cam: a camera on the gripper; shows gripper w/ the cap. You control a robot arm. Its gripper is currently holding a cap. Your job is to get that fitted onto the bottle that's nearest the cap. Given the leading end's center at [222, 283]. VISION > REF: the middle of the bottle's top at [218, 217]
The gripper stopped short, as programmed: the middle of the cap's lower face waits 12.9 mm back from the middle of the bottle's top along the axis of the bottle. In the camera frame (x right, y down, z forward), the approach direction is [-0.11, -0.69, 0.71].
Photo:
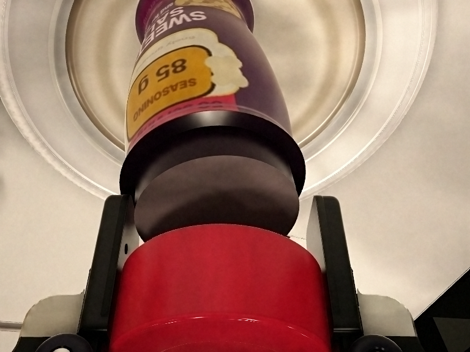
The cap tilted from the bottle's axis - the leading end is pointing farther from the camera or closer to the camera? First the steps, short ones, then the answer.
Leading end at [222, 283]
10 mm back along its center line: [221, 320]
If it were straight, that would be at [226, 319]
The difference has a component of 0.9 px farther from the camera
At about 2.15 px/mm, that's 0.9 / 2.15 = 0.4 mm
Its back end leans asin(0.4 / 10) = 2° that way, so its leading end points closer to the camera
=> Closer

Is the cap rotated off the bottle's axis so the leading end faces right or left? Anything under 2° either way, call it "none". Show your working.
Leading end at [222, 283]
10 mm back along its center line: [221, 320]
If it were straight, that would be at [226, 319]
The difference has a component of 5.0 px left
At about 4.24 px/mm, that's 5.0 / 4.24 = 1.2 mm
Its back end leans asin(1.2 / 10) = 7° that way, so its leading end points right
=> Right

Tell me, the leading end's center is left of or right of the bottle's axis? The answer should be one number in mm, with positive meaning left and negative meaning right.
0.8

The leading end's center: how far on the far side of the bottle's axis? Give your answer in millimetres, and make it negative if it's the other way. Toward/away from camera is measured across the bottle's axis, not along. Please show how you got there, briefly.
Leading end at [222, 283], bottle at [218, 217]
Gap along the axis ≈ 12.9 mm
Pushed straight on, it lands at [217, 242]
Its miss has a component of 25.1 px farther from the camera
Scale that way ≈ 2.43 px/mm
Offset = 25.1 / 2.43 = 10.3 mm
=> 10.3
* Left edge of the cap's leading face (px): [124, 285]
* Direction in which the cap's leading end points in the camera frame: [0.00, -0.73, 0.68]
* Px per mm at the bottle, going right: 3.9
